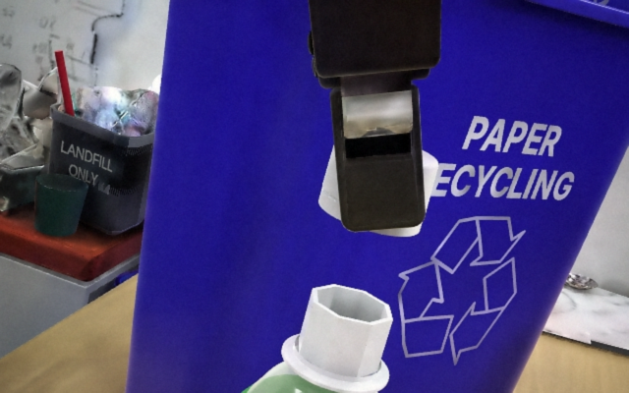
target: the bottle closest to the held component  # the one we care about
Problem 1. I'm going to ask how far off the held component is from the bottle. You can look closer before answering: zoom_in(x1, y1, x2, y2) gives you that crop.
zoom_in(270, 140, 460, 330)
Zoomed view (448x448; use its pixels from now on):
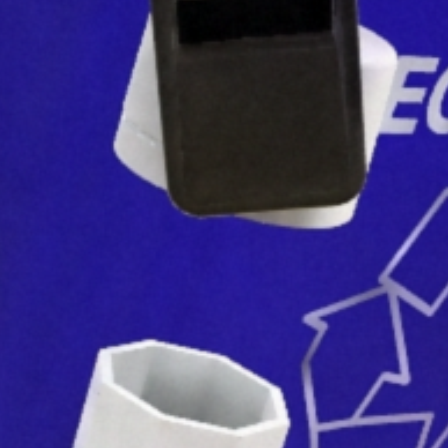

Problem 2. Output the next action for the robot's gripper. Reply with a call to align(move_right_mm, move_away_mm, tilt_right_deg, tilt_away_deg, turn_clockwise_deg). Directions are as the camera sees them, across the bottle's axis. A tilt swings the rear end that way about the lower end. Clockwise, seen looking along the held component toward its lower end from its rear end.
align(2.4, -5.8, -1, 0, 0)
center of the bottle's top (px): (193, 385)
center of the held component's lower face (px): (232, 180)
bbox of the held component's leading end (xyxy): [113, 134, 352, 230]
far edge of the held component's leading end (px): (241, 149)
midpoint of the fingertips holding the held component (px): (261, 163)
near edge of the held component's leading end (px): (222, 214)
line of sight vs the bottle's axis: 67 degrees
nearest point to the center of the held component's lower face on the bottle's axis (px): (247, 198)
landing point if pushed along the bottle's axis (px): (180, 363)
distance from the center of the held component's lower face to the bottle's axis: 6.3 mm
